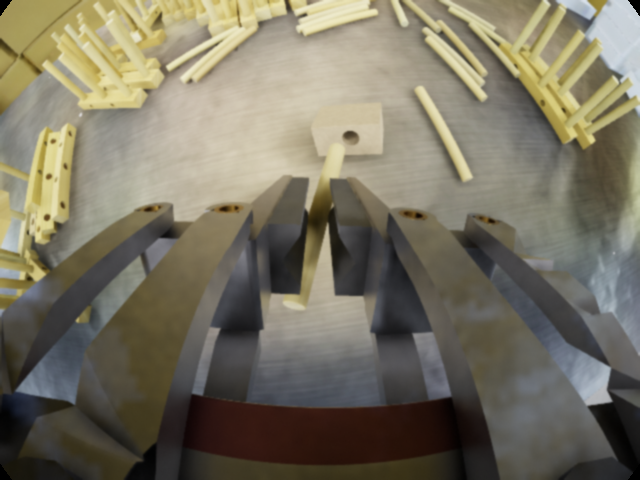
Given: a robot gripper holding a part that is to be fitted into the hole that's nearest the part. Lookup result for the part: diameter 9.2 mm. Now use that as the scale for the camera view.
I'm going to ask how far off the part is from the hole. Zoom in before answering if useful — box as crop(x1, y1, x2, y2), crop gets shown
crop(270, 100, 390, 220)
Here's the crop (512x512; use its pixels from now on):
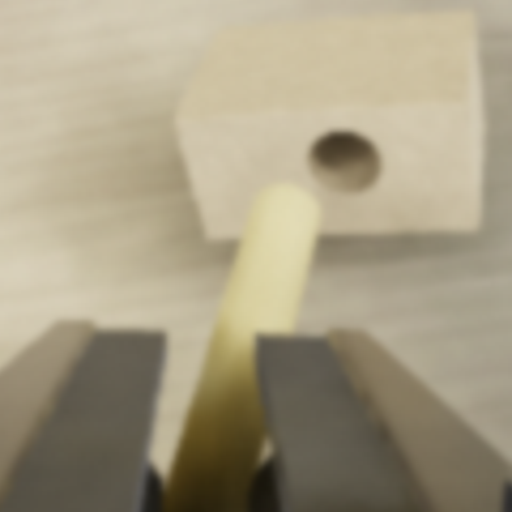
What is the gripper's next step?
Swing the part's back end 4° nearer to the camera, pivoting on its leading end. Shift the part 6.3 mm to the right and 4.1 mm further from the camera. Then guide it straight in.
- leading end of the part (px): (287, 209)
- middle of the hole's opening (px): (344, 162)
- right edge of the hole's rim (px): (381, 172)
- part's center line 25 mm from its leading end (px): (252, 336)
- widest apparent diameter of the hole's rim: 75 px
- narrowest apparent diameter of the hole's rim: 61 px
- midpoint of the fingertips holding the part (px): (208, 425)
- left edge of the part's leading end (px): (253, 201)
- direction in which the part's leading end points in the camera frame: [0.21, -0.83, 0.52]
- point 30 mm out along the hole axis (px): (318, 281)
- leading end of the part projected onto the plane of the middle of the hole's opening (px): (309, 130)
